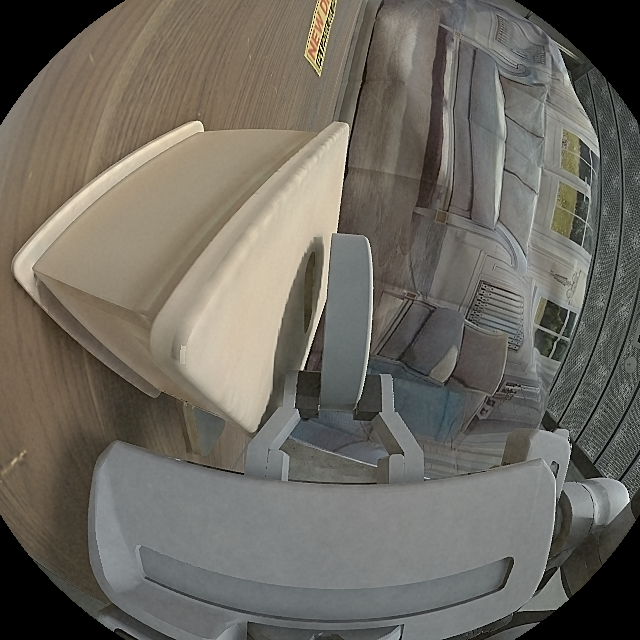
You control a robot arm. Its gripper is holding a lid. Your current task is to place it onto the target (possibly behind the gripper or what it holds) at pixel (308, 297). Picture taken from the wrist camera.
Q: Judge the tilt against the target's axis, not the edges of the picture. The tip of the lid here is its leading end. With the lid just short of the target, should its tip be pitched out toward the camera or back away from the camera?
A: Back away from the camera
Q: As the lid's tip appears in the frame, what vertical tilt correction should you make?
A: Tip tilted up
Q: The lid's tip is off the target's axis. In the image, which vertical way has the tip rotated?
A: Down
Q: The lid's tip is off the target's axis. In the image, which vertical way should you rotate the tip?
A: Up
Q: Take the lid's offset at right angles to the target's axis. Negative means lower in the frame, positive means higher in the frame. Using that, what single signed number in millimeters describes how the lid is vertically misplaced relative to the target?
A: -9.6 mm
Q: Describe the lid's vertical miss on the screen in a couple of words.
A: Too far down
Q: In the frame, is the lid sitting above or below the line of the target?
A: Below
